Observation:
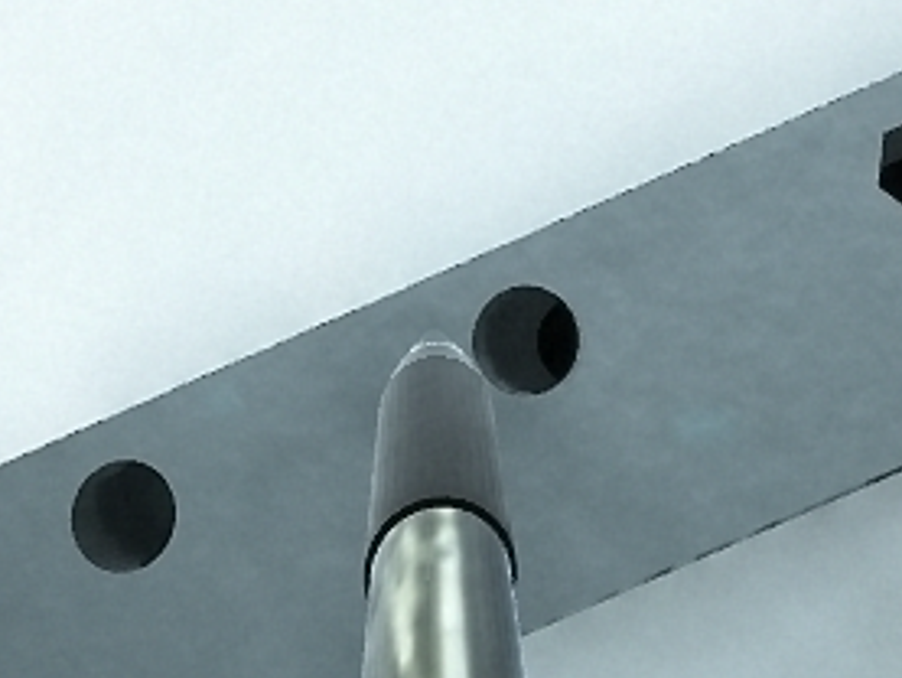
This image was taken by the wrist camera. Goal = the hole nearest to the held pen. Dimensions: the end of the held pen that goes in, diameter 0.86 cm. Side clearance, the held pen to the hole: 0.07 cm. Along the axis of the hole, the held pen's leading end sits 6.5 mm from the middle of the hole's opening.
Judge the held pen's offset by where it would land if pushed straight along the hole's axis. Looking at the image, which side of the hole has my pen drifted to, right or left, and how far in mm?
Left, 7.3 mm

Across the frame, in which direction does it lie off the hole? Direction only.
left

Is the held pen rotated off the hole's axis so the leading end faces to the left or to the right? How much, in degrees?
left, 12°

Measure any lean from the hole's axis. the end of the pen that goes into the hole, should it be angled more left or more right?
right

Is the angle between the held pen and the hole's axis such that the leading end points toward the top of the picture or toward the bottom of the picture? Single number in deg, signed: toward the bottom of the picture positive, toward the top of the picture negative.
-11

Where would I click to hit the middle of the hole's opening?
[525, 340]

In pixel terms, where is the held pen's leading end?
[433, 341]

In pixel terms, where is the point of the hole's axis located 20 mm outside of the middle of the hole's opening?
[486, 340]

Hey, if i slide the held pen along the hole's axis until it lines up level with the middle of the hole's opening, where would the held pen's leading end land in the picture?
[448, 341]
